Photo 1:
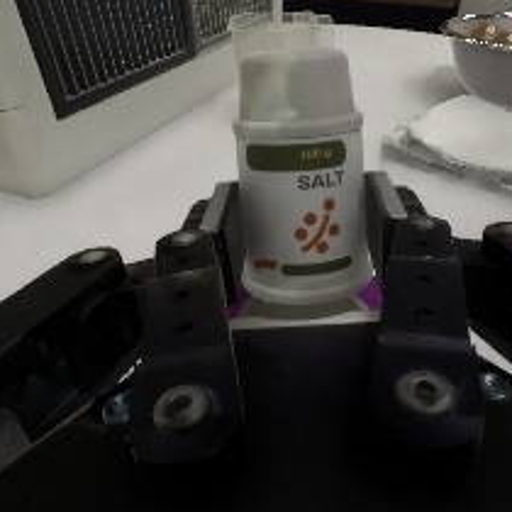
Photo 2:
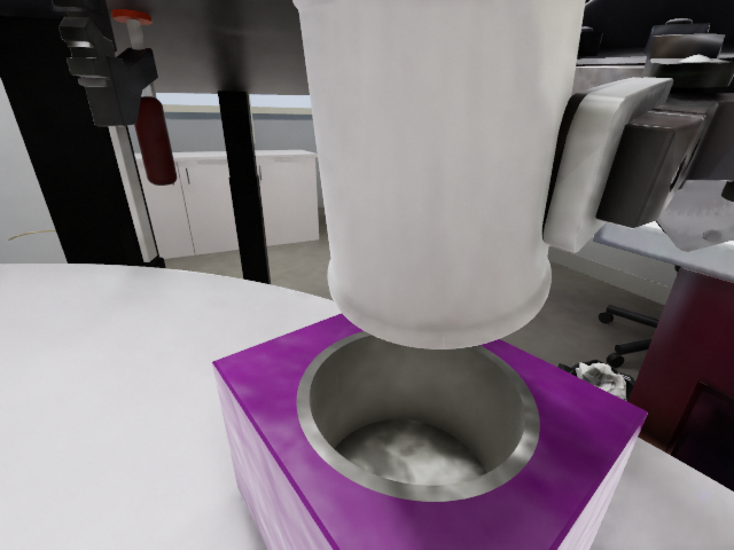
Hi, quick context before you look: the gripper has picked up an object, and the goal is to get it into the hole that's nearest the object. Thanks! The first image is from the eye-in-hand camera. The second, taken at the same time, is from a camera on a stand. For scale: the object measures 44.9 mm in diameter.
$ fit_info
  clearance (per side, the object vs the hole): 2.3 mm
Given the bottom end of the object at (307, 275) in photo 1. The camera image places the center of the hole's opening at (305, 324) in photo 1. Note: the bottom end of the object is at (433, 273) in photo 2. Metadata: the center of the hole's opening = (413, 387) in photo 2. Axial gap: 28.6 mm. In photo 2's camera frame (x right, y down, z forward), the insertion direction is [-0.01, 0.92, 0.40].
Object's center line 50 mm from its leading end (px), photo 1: (298, 120)
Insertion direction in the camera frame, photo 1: [-0.02, 0.75, 0.66]
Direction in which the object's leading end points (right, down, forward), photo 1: [0.05, 0.89, 0.44]
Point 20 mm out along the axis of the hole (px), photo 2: (419, 315)
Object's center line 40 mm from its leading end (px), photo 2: (430, 58)
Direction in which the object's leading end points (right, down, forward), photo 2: [0.13, 0.79, 0.60]
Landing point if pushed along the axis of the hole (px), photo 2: (423, 379)
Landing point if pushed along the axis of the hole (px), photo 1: (305, 332)
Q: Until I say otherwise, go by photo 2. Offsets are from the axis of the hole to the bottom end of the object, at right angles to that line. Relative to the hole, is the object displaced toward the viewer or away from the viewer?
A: Away from the viewer
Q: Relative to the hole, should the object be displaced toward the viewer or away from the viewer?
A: Toward the viewer
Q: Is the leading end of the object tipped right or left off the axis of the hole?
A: Right
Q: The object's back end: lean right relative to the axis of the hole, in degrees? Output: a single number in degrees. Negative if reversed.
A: -5
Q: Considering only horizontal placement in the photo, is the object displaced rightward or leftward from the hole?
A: It's displaced rightward.
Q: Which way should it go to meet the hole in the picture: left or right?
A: Left
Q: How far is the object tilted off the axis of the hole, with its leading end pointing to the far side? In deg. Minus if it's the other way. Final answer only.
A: 15
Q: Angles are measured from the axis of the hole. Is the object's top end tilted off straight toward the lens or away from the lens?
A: Toward the lens, 15 degrees.
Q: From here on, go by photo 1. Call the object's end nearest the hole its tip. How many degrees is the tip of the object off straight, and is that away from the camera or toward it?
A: 15°, toward the camera
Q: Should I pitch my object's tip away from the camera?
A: Yes.
